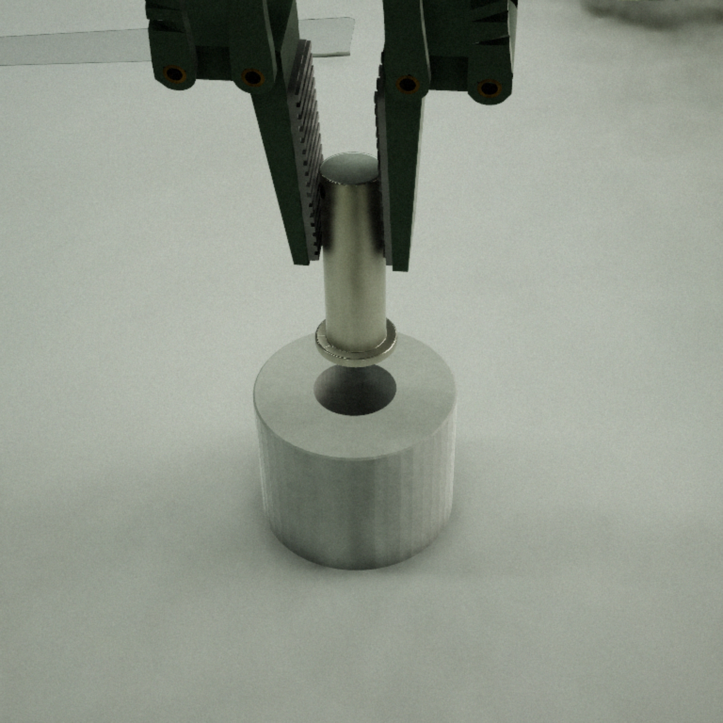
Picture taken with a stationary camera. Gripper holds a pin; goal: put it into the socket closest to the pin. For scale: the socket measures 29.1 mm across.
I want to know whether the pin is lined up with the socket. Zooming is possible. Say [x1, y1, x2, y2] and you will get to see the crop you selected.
[200, 120, 610, 530]
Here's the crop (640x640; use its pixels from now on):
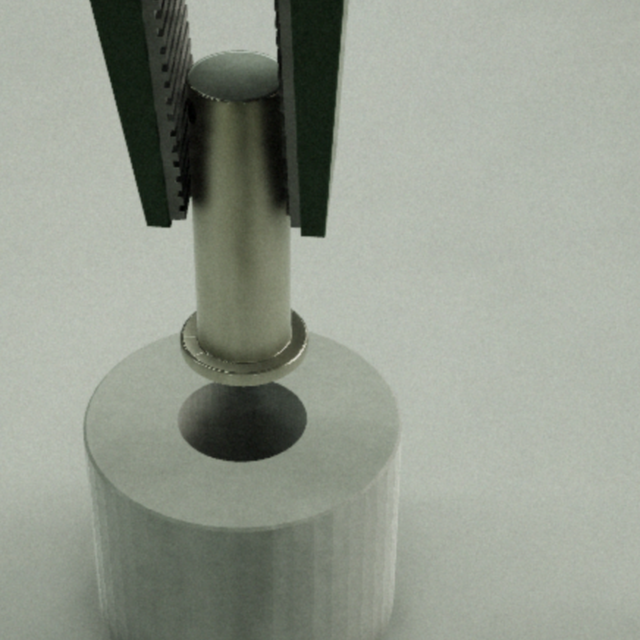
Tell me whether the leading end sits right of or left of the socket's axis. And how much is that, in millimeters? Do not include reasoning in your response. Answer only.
right, 0.8 mm
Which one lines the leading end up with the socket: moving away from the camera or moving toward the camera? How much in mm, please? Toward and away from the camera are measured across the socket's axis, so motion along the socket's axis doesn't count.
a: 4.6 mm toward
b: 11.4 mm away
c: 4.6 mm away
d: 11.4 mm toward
b
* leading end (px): (244, 346)
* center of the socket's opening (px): (242, 418)
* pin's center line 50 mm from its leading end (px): (239, 143)
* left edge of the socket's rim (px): (177, 419)
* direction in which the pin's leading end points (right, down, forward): [0.02, 0.77, 0.64]
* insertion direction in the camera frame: [0.02, 0.77, 0.64]
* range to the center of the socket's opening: 41.4 cm
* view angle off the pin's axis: 51°
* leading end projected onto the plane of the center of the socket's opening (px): (246, 452)
